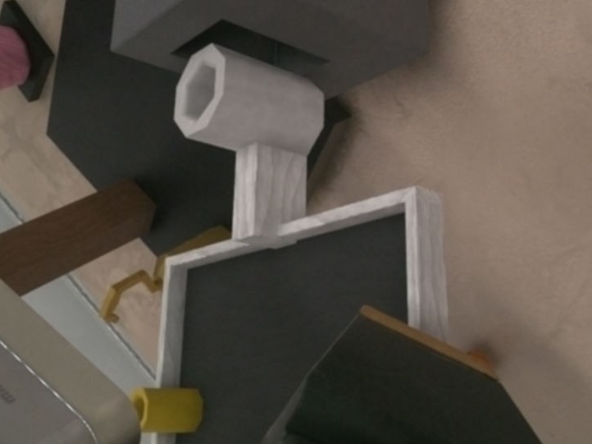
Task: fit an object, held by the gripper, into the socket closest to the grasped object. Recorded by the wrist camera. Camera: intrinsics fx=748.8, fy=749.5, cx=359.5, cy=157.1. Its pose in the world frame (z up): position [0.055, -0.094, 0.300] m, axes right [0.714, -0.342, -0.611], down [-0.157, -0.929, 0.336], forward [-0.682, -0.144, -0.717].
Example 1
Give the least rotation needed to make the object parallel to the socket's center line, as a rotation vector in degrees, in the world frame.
[0, 0, 0]
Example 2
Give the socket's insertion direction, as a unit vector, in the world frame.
[-0.07, 0.84, -0.54]
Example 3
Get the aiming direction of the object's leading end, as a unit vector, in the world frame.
[-0.08, 0.83, -0.55]
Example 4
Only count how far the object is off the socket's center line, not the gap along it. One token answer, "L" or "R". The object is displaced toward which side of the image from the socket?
R
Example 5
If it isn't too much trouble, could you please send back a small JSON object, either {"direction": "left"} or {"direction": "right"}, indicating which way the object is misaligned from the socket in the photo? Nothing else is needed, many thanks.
{"direction": "right"}
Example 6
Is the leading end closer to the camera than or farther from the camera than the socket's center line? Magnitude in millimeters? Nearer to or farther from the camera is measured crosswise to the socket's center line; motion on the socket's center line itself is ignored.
5 mm farther
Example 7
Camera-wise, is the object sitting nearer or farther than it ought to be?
farther
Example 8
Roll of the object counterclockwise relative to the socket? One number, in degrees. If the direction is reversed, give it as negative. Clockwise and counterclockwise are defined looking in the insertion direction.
-1
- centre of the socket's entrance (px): (250, 57)
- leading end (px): (252, 67)
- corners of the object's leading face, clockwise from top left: (189, 56), (213, 41), (311, 78), (285, 90)
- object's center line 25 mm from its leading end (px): (249, 133)
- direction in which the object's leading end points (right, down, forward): [0.00, -0.95, 0.33]
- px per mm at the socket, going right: 2.9
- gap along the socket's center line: 2 mm
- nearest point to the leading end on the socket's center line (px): (250, 61)
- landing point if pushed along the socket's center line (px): (252, 63)
